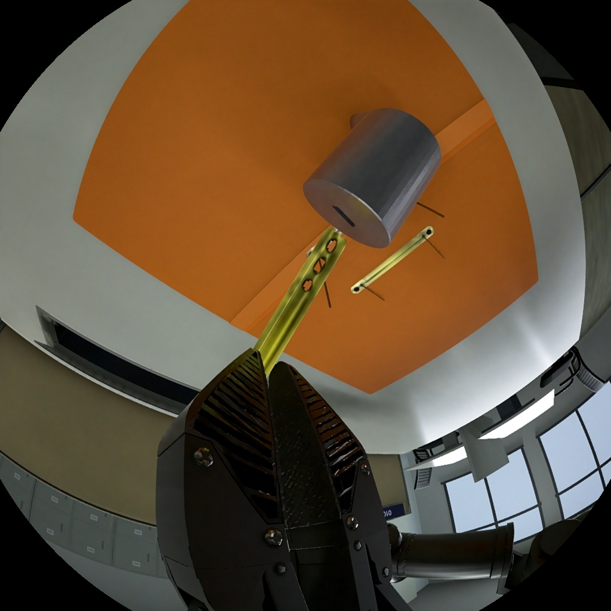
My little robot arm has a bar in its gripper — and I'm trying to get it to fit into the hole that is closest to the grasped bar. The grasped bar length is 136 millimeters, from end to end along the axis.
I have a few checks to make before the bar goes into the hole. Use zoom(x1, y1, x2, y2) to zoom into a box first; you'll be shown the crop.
zoom(250, 180, 390, 320)
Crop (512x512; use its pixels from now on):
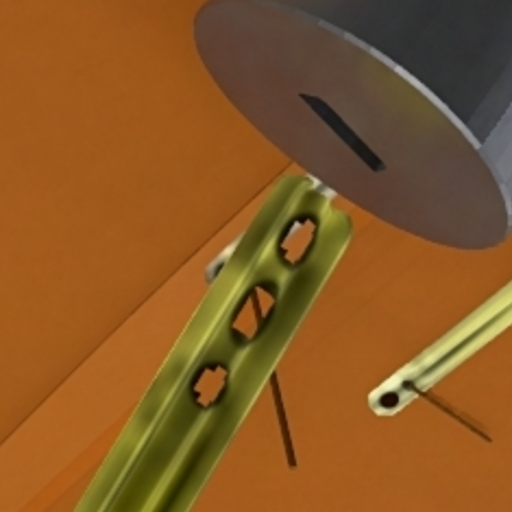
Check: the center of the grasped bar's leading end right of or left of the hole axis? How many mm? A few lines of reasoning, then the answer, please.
Leading end at [326, 198], hole at [345, 133]
Gap along the axis ≈ 10.5 mm
Pushed straight in, it lands at [371, 136]
Its miss has a component of 22.5 px right
Scale that way ≈ 7.56 px/mm
Offset = 22.5 / 7.56 = 3.0 mm
Final answer: Right, 3.0 mm
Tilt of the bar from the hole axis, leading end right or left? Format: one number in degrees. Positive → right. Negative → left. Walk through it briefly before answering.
Leading end at [326, 198]
30 mm back along its center line: [205, 396]
If it were straight, that would be at [189, 388]
The difference has a component of 17.9 px right
At about 8.17 px/mm, that's 17.9 / 8.17 = 2.2 mm
Its back end leans asin(2.2 / 30) = 4° that way, so its leading end points left
Final answer: -4
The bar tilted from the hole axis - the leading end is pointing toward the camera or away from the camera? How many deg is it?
Away, 6 degrees
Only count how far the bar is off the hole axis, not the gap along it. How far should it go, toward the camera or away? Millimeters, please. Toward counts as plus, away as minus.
-4.7 mm
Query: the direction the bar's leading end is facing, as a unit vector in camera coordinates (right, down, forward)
[0.51, -0.85, 0.07]
